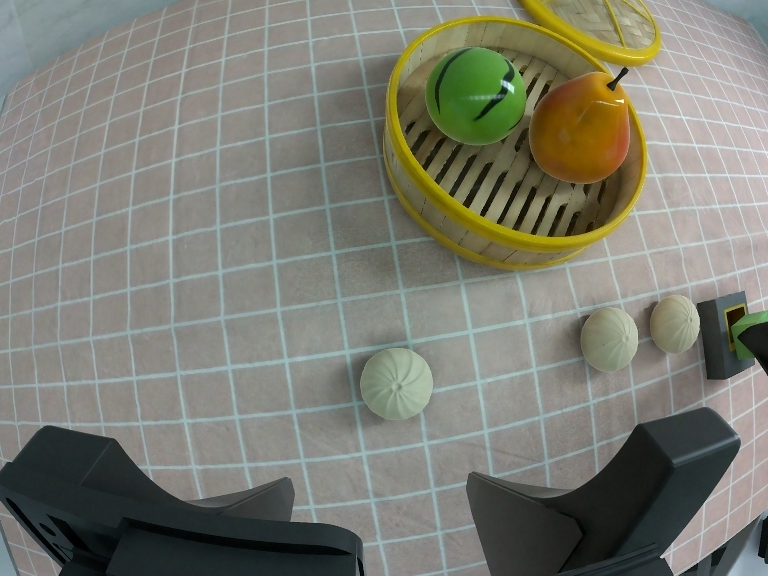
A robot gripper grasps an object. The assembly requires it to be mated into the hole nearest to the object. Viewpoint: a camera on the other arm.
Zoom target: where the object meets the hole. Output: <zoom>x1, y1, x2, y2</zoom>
<zoom>658, 280, 768, 390</zoom>
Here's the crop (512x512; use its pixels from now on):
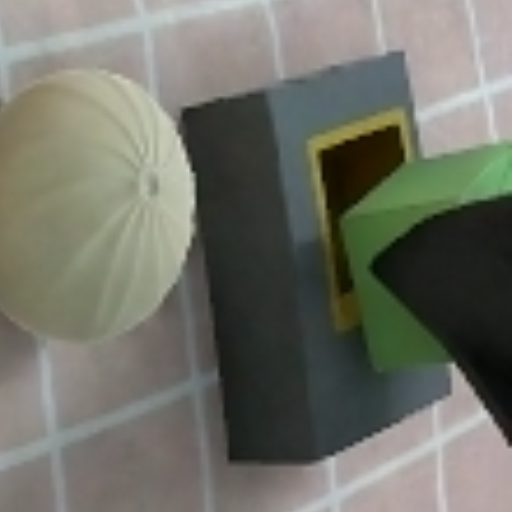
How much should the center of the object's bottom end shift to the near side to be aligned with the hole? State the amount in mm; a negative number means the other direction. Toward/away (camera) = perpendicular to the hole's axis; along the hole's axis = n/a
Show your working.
Leading end at (390, 264), hole at (372, 217)
Gap along the axis ≈ 2.3 mm
Pushed straight in, it lands at (382, 265)
Its miss has a component of 7.2 px to the far side
Scale that way ≈ 2.42 px/mm
Offset = 7.2 / 2.42 = 3.0 mm
Final answer: 3.0
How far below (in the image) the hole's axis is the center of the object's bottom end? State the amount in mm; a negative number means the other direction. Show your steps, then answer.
Leading end at (390, 264), hole at (372, 217)
Gap along the axis ≈ 2.3 mm
Pushed straight in, it lands at (382, 265)
Its miss has a component of 49.0 px toward the bottom of the picture
Scale that way ≈ 4.67 px/mm
Offset = 49.0 / 4.67 = 10.5 mm
Final answer: 10.5
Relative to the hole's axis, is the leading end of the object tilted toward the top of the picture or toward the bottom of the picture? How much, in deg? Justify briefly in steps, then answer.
Leading end at (390, 264)
10 mm back along its center line: (424, 260)
If it were straight, that would be at (423, 260)
The difference has a component of 0.5 px toward the top of the picture
At about 4.77 px/mm, that's 0.5 / 4.77 = 0.1 mm
Its back end leans asin(0.1 / 10) = 1° that way, so its leading end points toward the bottom of the picture
Final answer: down, 1°
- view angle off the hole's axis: 54°
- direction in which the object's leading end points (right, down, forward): [-0.07, 0.18, 0.98]
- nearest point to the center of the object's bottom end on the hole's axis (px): (379, 216)
